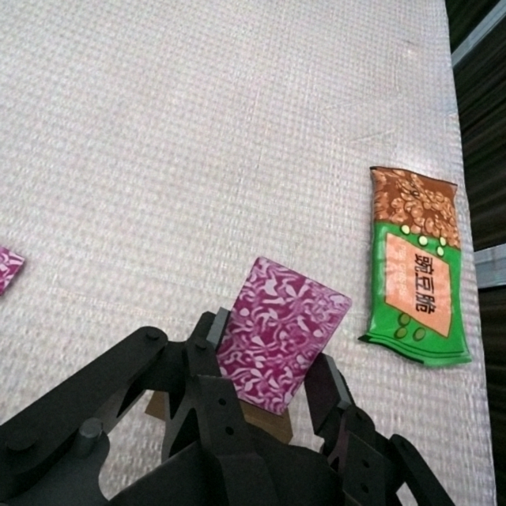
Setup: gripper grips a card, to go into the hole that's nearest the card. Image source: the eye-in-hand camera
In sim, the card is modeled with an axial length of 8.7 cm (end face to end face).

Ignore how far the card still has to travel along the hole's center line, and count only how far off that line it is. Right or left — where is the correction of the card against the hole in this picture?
Left
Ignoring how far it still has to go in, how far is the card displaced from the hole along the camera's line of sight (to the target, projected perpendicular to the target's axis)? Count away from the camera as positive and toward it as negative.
-2.7 mm
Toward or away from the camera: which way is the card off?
Toward the camera
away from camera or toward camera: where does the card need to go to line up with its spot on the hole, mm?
away from camera, 2.7 mm
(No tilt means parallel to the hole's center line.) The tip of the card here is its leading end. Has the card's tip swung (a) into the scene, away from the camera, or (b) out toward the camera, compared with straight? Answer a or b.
a
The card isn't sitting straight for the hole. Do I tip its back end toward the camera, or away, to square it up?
Away
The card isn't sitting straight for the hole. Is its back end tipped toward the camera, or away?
Toward
